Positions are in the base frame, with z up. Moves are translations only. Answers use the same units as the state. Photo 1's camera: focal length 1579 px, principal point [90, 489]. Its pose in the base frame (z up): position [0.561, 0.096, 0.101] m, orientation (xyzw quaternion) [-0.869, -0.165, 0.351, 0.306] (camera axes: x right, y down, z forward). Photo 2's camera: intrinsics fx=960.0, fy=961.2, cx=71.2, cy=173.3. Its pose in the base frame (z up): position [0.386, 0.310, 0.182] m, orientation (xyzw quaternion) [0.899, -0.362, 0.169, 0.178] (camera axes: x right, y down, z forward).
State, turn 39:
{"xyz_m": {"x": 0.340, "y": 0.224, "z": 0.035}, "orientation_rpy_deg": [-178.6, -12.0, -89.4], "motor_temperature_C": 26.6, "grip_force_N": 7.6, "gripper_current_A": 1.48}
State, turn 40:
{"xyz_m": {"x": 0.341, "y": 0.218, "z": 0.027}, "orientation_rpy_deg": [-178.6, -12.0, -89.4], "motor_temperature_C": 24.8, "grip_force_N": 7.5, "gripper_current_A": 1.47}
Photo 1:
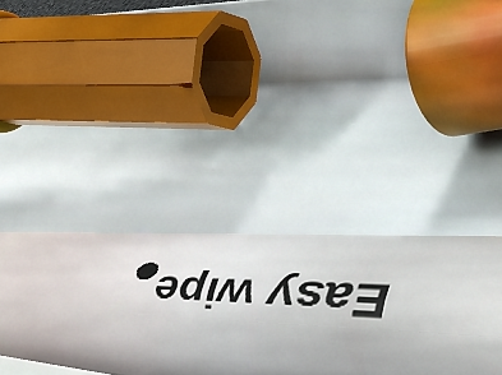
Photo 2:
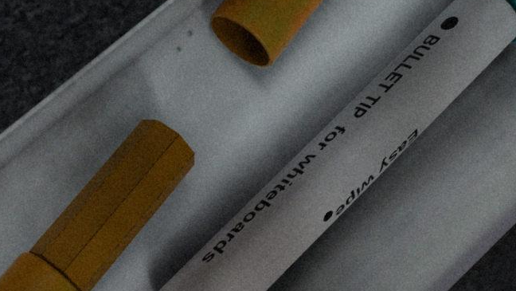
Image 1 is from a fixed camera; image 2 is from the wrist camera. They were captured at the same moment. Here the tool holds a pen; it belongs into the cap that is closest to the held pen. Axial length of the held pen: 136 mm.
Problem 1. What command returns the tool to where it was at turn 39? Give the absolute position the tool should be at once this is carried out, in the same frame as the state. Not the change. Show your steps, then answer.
Now at {"x": 0.341, "y": 0.218, "z": 0.027}
Move by {"x": -0.001, "y": 0.006, "z": 0.008}
x: 0.341 - 0.001 = 0.340
y: 0.218 + 0.006 = 0.224
z: 0.027 + 0.008 = 0.035
Answer: {"x": 0.340, "y": 0.224, "z": 0.035}

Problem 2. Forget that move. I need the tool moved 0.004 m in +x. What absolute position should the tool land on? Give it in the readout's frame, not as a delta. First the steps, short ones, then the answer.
Now at {"x": 0.341, "y": 0.218, "z": 0.027}
Move by {"x": 0.004, "y": 0.000, "z": 0.000}
x: 0.341 + 0.004 = 0.345
y: 0.218 + 0.000 = 0.218
z: 0.027 + 0.000 = 0.027
Answer: {"x": 0.345, "y": 0.218, "z": 0.027}

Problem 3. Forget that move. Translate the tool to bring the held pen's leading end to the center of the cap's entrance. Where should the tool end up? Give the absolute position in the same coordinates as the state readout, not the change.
{"x": 0.368, "y": 0.220, "z": 0.023}

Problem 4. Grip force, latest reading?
7.5 N
